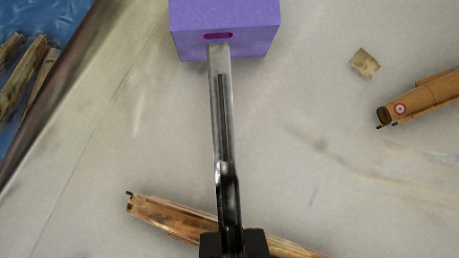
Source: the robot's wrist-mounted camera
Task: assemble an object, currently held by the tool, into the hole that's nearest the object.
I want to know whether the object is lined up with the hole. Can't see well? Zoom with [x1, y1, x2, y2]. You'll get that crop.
[140, 10, 270, 140]
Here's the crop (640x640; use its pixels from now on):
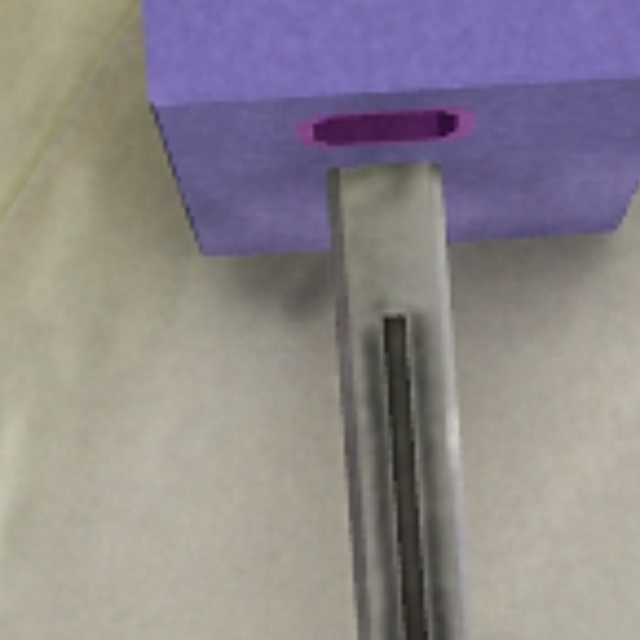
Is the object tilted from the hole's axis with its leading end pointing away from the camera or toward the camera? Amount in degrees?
Toward, 3 degrees
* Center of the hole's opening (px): [385, 128]
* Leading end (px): [382, 170]
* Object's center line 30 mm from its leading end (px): [406, 513]
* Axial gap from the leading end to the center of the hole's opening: 4.4 mm
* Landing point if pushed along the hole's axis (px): [379, 121]
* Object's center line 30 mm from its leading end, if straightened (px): [407, 511]
